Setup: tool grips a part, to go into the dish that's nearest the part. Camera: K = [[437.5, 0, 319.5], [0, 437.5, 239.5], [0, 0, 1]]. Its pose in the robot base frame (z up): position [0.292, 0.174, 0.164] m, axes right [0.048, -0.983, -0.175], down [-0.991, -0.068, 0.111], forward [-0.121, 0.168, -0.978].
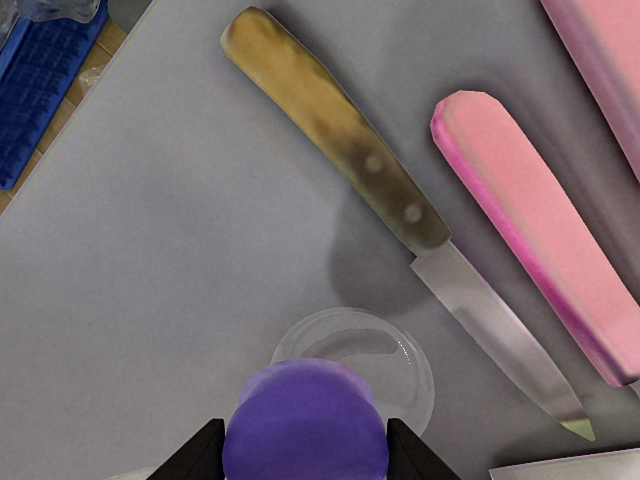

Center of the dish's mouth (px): [348, 388]
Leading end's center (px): [306, 406]
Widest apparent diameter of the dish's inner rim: 159 px
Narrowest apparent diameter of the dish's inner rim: 147 px
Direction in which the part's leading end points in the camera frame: [-0.01, -0.49, 0.87]
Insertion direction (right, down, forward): [0.18, -0.11, 0.98]
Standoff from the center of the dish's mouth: 37.6 mm
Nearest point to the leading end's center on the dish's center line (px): [333, 448]
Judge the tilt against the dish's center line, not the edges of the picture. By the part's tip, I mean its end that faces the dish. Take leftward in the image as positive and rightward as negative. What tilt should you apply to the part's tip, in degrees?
-16°
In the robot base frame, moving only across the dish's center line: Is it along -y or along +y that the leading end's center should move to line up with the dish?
-y
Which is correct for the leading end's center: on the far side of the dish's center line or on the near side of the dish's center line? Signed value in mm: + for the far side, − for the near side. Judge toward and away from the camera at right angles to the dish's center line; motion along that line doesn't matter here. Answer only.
-8.6
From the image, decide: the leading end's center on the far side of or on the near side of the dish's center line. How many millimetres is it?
Near side, 8.6 mm
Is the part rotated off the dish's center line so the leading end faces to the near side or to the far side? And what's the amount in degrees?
Near side, 20°
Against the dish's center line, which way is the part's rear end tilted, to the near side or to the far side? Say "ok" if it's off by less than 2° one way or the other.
Far side
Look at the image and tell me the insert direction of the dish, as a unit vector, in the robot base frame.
[0.00, 0.00, -1.00]
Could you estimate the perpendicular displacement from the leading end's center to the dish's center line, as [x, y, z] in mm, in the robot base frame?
[-10.9, -8.1, 0.0]
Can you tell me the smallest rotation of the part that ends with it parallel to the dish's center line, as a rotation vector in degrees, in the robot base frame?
[-11, 23, 0]
